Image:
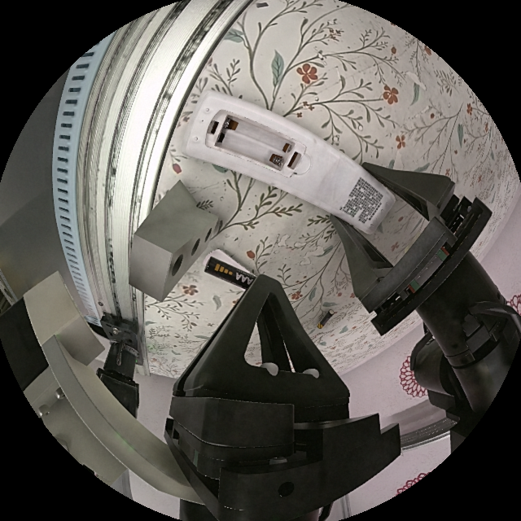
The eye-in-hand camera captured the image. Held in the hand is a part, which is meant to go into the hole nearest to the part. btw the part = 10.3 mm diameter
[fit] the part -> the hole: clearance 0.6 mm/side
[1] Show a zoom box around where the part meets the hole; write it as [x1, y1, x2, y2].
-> [160, 190, 280, 310]
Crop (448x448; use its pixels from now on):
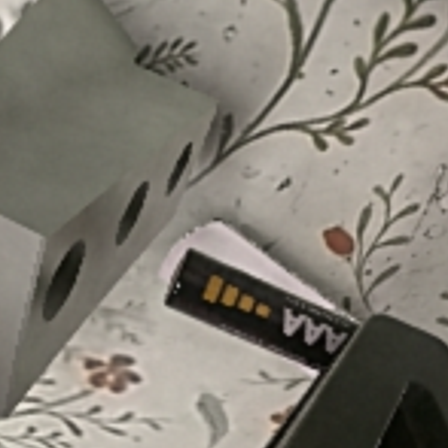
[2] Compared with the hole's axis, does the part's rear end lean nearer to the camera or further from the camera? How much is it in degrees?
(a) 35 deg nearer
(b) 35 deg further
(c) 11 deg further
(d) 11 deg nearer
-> c
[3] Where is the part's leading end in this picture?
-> (174, 274)
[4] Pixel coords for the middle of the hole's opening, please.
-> (132, 213)
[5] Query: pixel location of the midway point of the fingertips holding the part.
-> (377, 365)
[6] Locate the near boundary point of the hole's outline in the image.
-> (125, 209)
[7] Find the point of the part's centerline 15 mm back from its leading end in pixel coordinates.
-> (258, 312)
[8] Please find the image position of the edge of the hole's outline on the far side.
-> (138, 217)
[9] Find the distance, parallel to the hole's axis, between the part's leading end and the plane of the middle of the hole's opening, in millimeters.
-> 10.2 mm
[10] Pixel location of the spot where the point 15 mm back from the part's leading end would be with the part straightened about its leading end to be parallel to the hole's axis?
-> (260, 313)
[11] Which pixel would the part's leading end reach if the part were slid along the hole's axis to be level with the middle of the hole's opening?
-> (116, 248)
